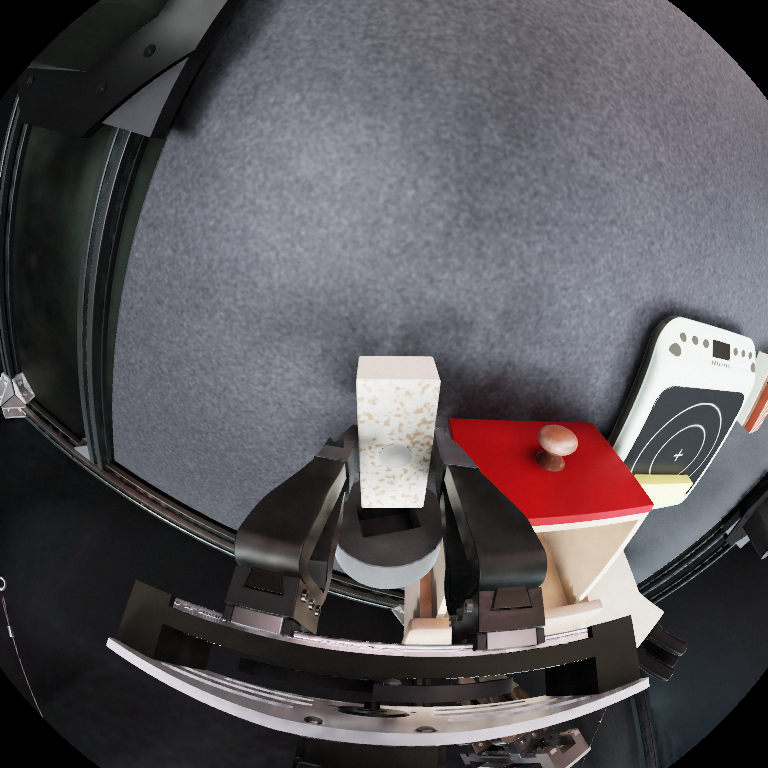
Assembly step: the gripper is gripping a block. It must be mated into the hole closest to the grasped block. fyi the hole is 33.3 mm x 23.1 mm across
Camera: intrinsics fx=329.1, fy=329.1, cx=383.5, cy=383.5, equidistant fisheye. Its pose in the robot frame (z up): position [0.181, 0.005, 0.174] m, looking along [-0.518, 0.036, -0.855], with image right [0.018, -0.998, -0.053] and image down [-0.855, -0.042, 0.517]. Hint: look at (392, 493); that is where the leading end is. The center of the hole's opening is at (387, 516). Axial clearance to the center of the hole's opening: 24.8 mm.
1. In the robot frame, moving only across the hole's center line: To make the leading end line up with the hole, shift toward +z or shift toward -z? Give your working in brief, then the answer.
Move to the right ≈ -1.7 mm, along [0.00, -1.00, 0.00]
Move further from the camera ≈ 2.8 mm, along [0.00, 0.00, -1.00]
z: -1.7 × 0.0 + 2.8 × -1.0 = -2.8 mm
So: -z

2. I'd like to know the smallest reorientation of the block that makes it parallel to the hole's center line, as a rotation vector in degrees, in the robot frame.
[0, 0, 0]

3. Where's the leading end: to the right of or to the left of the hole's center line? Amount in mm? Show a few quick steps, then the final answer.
Leading end at (392, 493), hole at (387, 516)
Gap along the axis ≈ 24.8 mm
Pushed straight in, it lands at (390, 520)
Its miss has a component of 2.9 px to the right
Scale that way ≈ 1.76 px/mm
Offset = 2.9 / 1.76 = 1.6 mm
So: Right, 1.6 mm

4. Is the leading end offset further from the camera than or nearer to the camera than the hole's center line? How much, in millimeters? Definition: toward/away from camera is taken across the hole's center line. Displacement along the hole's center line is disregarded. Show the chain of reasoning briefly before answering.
Leading end at (392, 493), hole at (387, 516)
Gap along the axis ≈ 24.8 mm
Pushed straight in, it lands at (390, 520)
Its miss has a component of 4.0 px nearer to the camera
Scale that way ≈ 1.39 px/mm
Offset = 4.0 / 1.39 = 2.9 mm
So: Nearer, 2.9 mm

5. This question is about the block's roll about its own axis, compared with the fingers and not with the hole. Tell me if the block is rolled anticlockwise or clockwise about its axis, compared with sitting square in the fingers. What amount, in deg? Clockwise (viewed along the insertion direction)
Anticlockwise, 5°

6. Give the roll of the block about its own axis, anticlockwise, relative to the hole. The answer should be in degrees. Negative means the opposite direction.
-12

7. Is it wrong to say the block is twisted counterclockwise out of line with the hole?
Yes

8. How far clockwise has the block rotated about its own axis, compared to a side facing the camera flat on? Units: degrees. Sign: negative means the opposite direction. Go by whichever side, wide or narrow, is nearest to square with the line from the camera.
-4

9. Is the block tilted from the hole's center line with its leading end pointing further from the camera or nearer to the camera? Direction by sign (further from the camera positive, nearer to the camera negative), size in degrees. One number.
0

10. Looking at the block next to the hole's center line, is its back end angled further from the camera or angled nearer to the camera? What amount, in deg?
0°

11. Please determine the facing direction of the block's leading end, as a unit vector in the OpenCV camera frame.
[-0.01, 0.86, 0.51]

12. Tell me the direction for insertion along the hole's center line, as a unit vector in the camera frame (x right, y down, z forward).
[-0.02, 0.86, 0.52]

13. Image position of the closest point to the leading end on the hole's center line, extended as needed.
(388, 489)

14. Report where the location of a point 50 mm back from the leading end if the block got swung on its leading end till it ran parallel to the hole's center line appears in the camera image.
(395, 416)

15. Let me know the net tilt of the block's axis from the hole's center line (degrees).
0°
